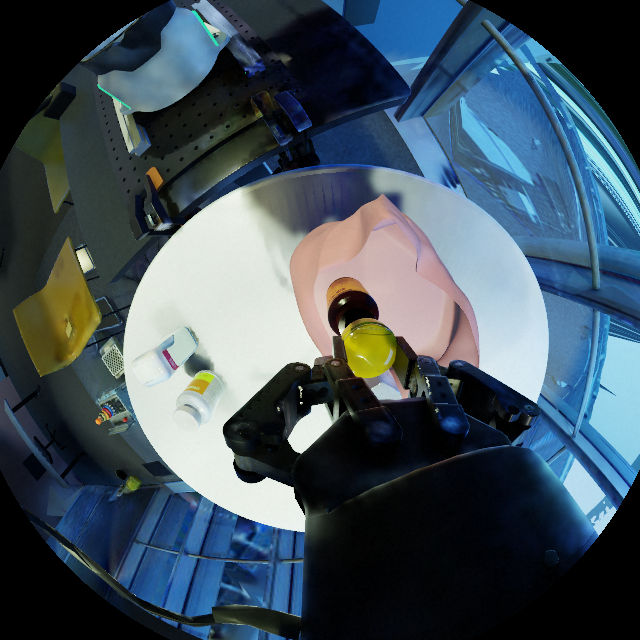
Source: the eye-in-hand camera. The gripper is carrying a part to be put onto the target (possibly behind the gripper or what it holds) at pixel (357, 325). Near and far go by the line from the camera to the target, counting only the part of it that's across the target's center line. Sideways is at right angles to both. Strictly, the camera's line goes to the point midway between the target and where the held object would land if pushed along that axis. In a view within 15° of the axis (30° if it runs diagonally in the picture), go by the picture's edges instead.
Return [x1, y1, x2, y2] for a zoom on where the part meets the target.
[310, 290, 420, 400]
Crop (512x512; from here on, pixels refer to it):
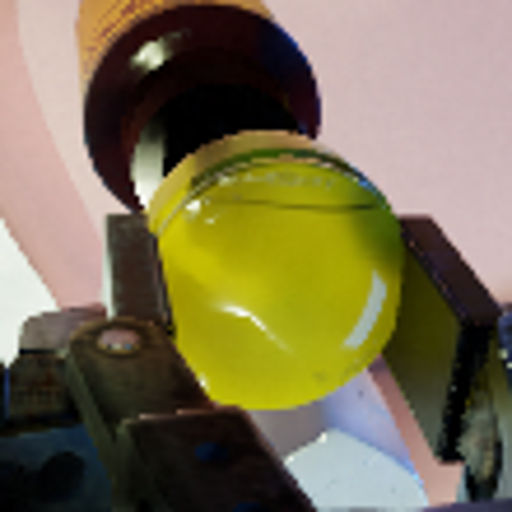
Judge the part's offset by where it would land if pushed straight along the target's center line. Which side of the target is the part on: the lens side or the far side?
the far side
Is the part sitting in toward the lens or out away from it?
out
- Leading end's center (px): [260, 256]
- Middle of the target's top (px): [220, 166]
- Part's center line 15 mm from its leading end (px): [280, 294]
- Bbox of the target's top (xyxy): [133, 81, 306, 246]
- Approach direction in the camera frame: [0.01, -0.34, 0.94]
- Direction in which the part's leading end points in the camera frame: [-0.01, -0.27, 0.96]
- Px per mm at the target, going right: 5.5
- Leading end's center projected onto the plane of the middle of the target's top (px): [230, 178]
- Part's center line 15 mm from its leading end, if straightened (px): [277, 301]
